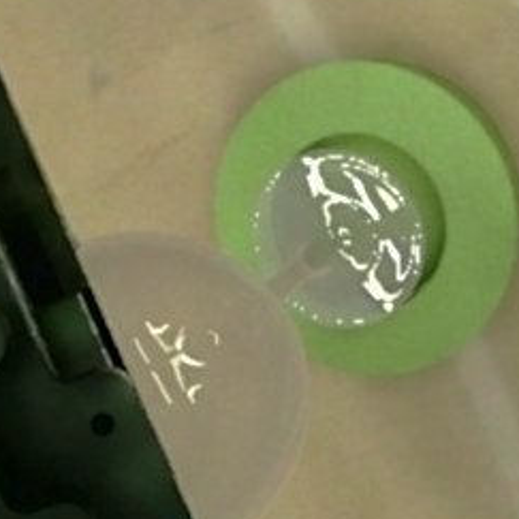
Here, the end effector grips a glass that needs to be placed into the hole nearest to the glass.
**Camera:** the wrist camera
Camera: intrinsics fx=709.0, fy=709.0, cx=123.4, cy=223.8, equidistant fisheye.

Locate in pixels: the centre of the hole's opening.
(355, 226)
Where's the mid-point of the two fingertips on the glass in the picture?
(85, 418)
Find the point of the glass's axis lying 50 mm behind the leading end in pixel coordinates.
(288, 280)
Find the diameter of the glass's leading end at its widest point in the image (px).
181 px
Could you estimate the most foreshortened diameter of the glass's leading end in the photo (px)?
165 px
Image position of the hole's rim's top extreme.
(362, 132)
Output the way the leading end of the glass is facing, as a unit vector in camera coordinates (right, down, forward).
[0.57, -0.25, 0.78]
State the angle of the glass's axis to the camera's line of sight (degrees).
24°
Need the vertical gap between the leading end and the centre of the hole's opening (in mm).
7.1 mm
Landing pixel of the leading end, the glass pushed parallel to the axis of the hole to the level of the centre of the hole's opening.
(342, 235)
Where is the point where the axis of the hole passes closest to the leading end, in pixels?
(349, 230)
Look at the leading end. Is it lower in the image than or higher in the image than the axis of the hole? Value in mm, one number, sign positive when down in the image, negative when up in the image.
+4.7
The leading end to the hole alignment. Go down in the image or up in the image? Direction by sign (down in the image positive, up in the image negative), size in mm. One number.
-4.7
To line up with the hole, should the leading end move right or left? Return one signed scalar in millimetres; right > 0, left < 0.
+5.1
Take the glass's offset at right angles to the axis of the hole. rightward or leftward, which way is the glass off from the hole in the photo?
leftward
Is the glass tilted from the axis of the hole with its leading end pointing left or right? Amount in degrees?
left, 1°
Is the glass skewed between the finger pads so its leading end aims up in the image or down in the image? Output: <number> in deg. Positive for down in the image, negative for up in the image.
0
